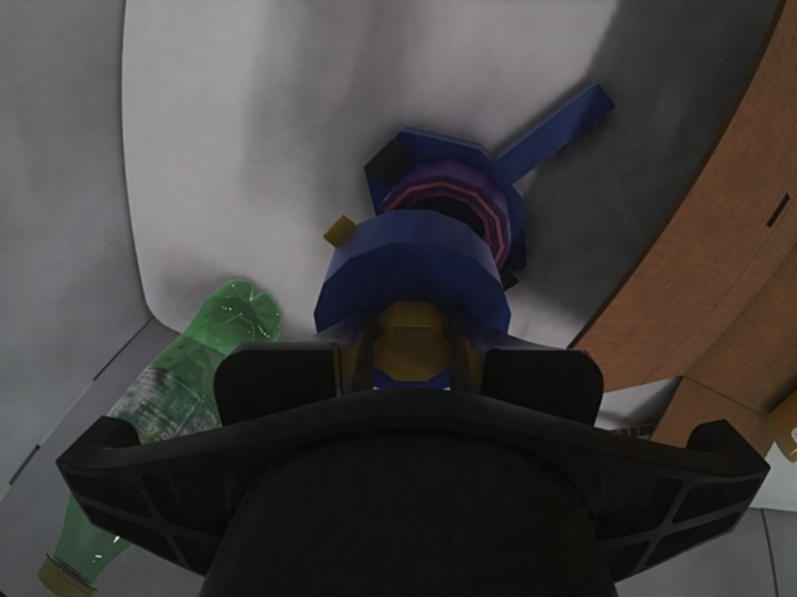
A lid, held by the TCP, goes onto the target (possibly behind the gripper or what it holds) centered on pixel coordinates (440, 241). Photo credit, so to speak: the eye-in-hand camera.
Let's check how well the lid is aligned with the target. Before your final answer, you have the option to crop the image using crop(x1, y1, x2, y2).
crop(320, 100, 660, 440)
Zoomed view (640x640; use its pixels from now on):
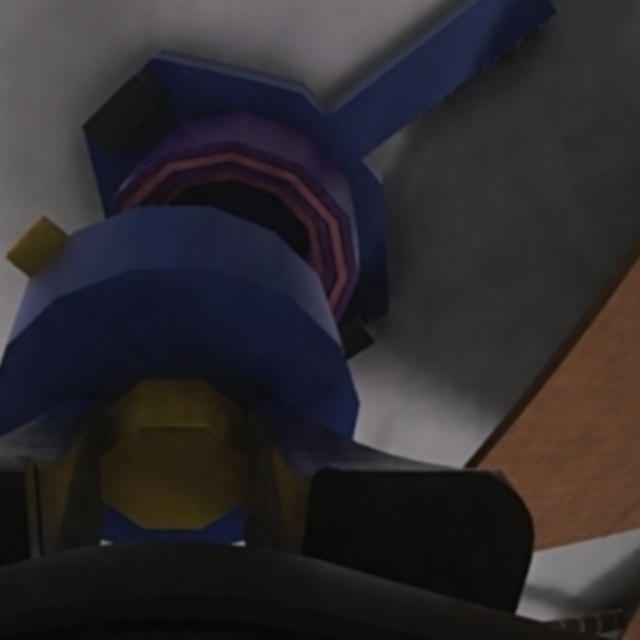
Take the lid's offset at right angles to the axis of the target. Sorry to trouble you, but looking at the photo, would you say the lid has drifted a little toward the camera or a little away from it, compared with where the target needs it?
away
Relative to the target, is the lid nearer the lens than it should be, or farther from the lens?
Farther
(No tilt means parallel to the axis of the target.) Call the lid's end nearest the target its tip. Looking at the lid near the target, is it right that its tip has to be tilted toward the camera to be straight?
Yes
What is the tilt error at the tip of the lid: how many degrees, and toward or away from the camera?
3° away from the camera
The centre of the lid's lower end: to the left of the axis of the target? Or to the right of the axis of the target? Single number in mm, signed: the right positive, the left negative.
-5.1
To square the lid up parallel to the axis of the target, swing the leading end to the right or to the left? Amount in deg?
11 degrees right
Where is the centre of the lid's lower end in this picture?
(174, 354)
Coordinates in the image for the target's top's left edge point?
(103, 225)
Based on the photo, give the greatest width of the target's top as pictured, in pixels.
258
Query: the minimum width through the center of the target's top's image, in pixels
224
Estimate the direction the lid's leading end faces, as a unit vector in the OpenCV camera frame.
[0.03, -0.59, 0.81]
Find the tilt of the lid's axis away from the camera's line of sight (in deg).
35
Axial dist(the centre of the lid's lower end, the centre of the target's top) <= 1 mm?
No
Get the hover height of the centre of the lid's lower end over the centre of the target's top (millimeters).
26.2
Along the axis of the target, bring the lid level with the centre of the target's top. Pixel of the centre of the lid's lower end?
(195, 294)
